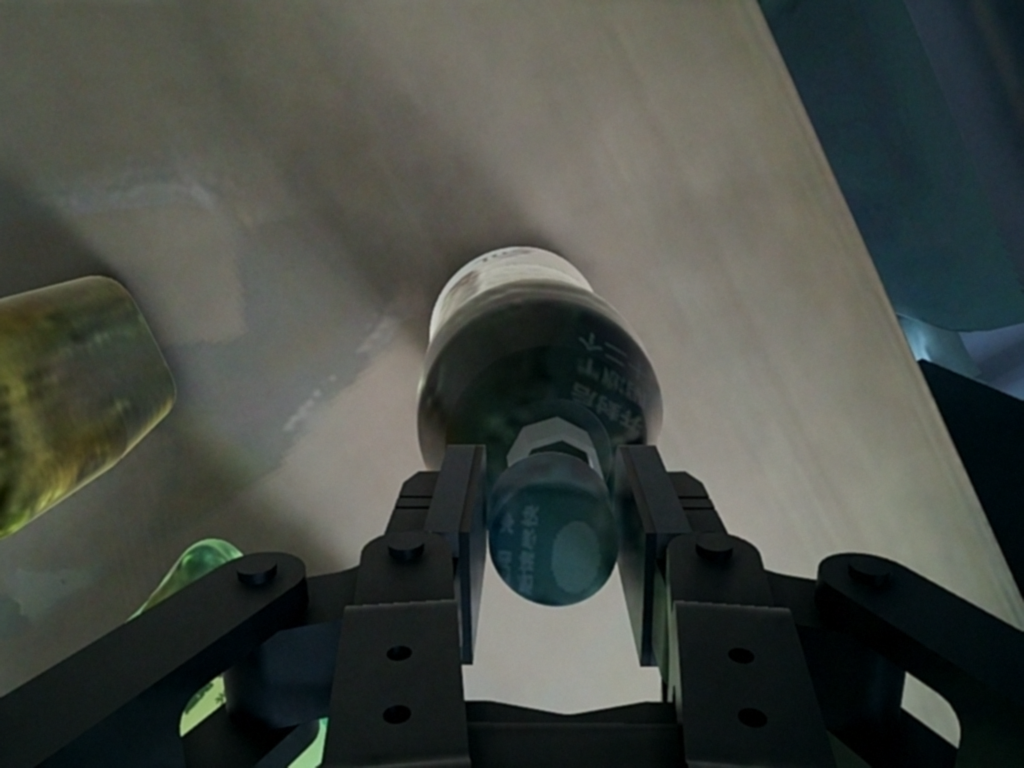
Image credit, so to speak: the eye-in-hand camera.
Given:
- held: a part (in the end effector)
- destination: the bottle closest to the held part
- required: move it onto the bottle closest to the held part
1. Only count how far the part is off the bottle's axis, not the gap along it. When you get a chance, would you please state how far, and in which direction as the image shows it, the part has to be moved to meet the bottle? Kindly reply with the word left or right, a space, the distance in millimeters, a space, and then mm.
right 3 mm

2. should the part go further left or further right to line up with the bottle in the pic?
further right

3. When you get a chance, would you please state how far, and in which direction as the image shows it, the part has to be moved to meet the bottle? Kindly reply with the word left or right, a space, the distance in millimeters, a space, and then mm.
right 3 mm

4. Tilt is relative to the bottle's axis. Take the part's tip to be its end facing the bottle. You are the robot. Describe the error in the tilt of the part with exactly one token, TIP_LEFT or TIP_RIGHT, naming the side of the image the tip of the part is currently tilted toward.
TIP_RIGHT
